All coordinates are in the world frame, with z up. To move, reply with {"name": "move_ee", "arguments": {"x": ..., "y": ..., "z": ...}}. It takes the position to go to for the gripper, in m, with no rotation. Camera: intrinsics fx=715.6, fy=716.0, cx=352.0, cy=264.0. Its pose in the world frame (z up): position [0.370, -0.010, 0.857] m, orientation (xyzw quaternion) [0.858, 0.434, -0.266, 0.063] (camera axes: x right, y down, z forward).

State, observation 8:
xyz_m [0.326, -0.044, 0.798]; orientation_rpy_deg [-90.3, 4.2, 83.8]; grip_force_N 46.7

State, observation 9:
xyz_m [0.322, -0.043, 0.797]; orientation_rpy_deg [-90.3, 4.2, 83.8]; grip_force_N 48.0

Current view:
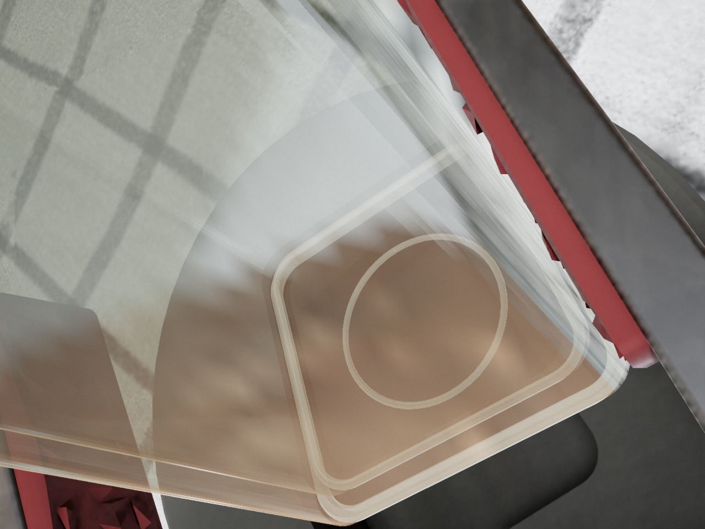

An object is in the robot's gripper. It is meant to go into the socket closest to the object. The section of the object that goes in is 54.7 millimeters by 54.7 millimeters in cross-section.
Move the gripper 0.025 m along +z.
{"name": "move_ee", "arguments": {"x": 0.322, "y": -0.043, "z": 0.822}}
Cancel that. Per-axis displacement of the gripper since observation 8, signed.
[-0.004, 0.001, -0.001]
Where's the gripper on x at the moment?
0.322
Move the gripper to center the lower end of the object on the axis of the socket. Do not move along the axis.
{"name": "move_ee", "arguments": {"x": 0.329, "y": -0.061, "z": 0.797}}
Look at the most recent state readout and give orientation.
[-90.3, 4.2, 83.8]
